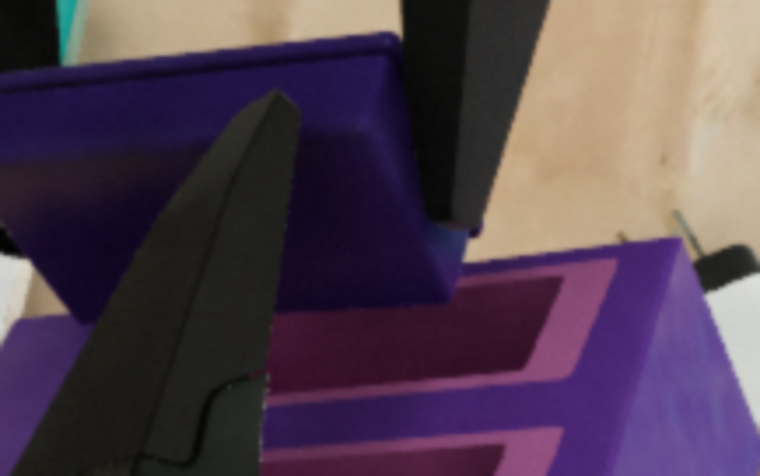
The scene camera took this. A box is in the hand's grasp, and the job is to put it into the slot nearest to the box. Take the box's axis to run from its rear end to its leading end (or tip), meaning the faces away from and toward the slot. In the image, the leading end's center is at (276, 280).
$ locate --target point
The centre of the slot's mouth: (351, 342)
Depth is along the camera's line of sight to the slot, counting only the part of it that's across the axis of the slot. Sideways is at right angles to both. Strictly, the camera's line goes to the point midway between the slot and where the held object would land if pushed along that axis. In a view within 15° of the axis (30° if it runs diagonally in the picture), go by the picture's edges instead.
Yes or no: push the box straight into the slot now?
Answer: No. Tilt the box's rear end 9° farther from the camera, pivoting on its leading end. Move the box 4 mm right and 5 mm closer to the camera. Then push it straight in.
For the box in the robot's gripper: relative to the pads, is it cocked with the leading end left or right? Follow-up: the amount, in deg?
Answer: 0°
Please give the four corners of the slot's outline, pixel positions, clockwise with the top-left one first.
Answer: (193, 319), (565, 274), (532, 369), (149, 406)
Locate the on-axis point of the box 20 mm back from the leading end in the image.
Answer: (210, 171)
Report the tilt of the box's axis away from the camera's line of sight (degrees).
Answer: 50
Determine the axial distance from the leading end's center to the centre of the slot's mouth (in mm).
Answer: 11
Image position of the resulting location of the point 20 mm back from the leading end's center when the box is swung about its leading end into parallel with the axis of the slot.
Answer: (201, 161)
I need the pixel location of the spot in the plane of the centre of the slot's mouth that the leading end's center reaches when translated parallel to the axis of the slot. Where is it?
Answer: (313, 338)
